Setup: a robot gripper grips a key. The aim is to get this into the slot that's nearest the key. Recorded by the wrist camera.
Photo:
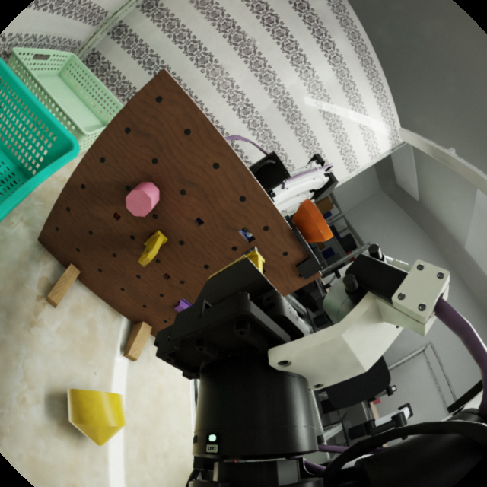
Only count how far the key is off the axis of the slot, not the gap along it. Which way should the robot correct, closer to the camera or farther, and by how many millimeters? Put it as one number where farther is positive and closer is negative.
-4.6 mm
